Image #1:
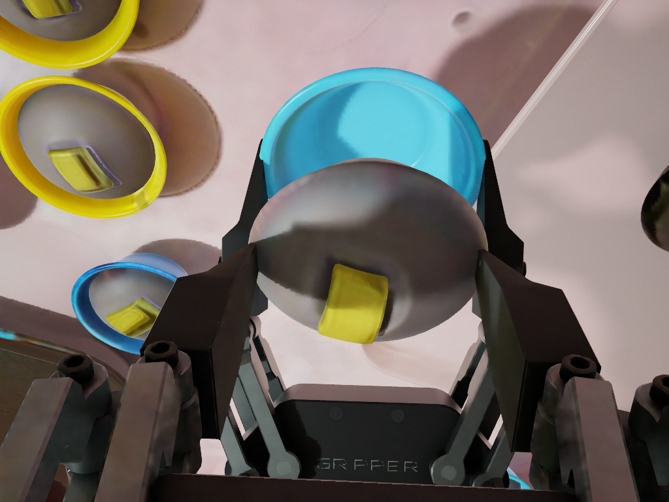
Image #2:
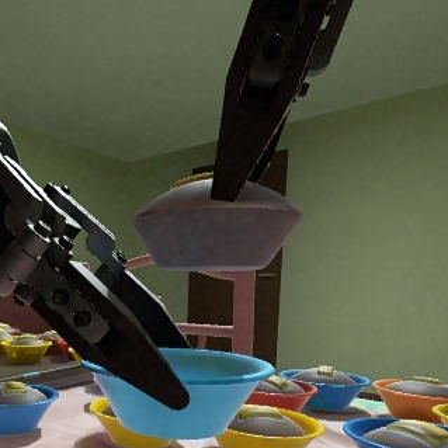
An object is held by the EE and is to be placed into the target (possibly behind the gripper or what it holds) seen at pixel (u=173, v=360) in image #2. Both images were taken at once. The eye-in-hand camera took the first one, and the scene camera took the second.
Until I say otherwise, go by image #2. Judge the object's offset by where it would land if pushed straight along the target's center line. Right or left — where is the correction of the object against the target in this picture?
Left
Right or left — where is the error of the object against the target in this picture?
Right
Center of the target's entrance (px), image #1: (372, 173)
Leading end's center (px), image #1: (369, 216)
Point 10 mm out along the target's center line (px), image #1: (372, 192)
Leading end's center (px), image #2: (210, 269)
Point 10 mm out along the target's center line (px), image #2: (174, 336)
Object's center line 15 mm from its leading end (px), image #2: (211, 230)
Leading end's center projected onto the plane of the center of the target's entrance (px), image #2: (206, 362)
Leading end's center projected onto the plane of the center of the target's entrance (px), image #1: (370, 141)
